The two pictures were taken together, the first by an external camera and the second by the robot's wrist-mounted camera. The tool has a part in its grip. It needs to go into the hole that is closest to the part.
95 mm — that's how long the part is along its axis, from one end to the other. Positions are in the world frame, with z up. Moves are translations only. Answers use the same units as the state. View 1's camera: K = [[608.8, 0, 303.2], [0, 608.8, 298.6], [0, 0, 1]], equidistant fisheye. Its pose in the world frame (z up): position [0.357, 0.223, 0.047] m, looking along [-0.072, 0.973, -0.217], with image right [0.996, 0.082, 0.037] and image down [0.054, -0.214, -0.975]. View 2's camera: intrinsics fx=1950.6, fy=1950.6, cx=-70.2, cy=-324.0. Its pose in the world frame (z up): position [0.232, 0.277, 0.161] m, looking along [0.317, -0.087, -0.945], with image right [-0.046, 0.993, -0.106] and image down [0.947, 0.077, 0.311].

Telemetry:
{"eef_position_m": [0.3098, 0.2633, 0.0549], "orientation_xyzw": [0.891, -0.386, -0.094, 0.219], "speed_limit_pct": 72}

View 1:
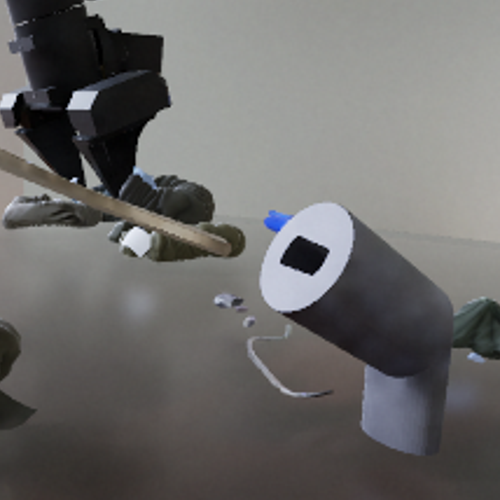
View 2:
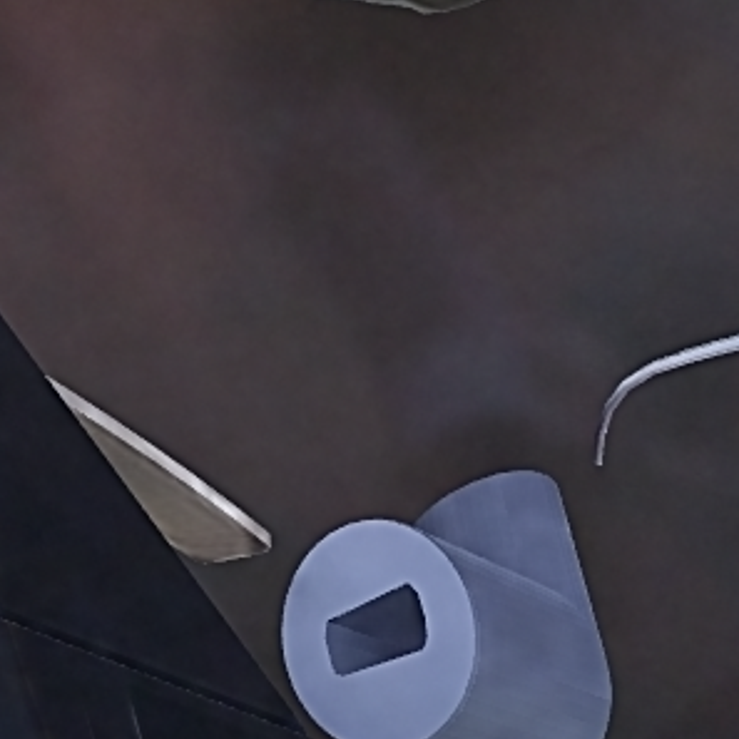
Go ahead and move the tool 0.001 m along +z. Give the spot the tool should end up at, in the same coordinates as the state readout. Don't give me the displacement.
[0.3098, 0.2633, 0.0559]
